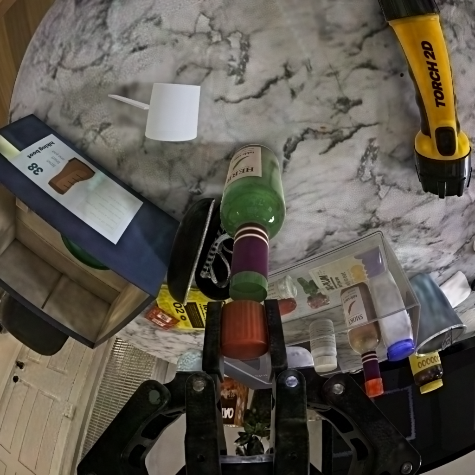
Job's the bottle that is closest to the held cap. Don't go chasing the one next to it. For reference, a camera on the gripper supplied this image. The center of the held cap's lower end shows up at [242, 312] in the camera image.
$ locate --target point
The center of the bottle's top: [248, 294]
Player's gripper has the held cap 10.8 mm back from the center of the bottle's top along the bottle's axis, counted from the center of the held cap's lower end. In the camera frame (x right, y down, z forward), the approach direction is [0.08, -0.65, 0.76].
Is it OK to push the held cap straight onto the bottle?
No. Swing the held cap's rear end 5.3° left, pivoting on its leading end. Move the held cap 0.0020 m right and 0.0016 m closer to the camera. Then push it straight on.

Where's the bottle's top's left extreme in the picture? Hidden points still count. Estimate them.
[228, 292]

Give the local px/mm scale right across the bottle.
1.9

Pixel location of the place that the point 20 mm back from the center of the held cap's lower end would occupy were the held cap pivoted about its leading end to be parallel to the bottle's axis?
[239, 348]

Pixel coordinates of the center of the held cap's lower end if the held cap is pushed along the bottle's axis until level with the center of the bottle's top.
[244, 295]
